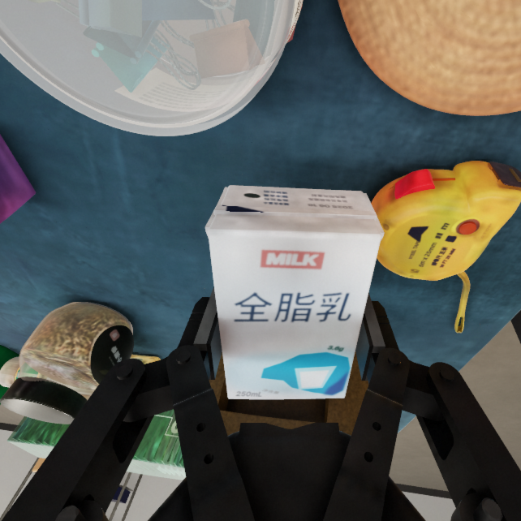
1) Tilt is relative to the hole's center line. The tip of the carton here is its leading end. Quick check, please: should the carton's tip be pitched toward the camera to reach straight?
No

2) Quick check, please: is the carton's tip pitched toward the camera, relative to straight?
Yes

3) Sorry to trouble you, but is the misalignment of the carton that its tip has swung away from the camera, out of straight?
No

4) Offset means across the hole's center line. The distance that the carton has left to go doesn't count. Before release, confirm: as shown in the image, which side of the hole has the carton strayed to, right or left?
Right

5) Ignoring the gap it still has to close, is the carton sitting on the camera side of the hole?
Yes

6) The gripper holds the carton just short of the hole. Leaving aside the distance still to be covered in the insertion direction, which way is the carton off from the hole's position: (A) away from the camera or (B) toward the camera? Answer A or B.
B

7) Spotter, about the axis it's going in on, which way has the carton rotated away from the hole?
Counterclockwise

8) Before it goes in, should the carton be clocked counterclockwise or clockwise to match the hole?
clockwise

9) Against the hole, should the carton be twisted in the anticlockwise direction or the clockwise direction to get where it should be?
clockwise
